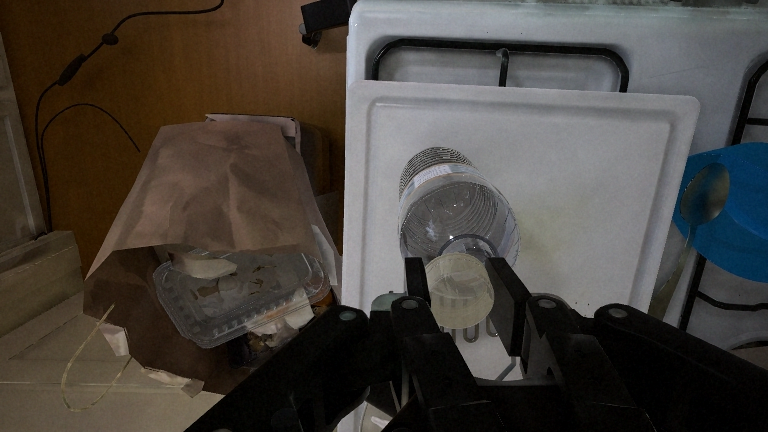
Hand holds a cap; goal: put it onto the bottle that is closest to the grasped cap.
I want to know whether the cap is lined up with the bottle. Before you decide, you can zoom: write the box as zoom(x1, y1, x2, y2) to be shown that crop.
zoom(400, 210, 560, 370)
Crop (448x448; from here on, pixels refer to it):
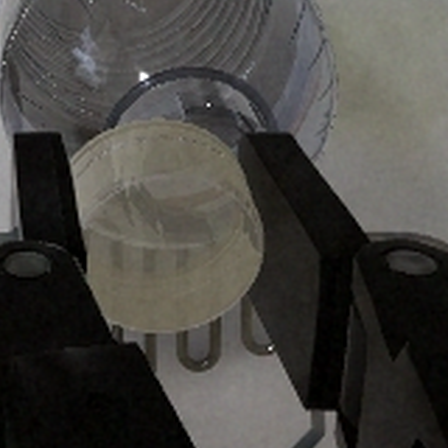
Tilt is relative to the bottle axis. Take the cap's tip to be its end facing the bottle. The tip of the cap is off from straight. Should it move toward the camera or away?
away
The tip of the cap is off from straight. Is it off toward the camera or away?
toward
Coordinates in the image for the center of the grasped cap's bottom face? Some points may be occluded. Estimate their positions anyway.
(150, 202)
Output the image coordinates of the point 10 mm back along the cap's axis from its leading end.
(162, 243)
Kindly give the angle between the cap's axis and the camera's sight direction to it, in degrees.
35°
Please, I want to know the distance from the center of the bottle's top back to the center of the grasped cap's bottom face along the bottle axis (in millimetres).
7.5 mm
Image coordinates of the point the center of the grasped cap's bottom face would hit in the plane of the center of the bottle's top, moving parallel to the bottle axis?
(144, 180)
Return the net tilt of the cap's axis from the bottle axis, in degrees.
9°
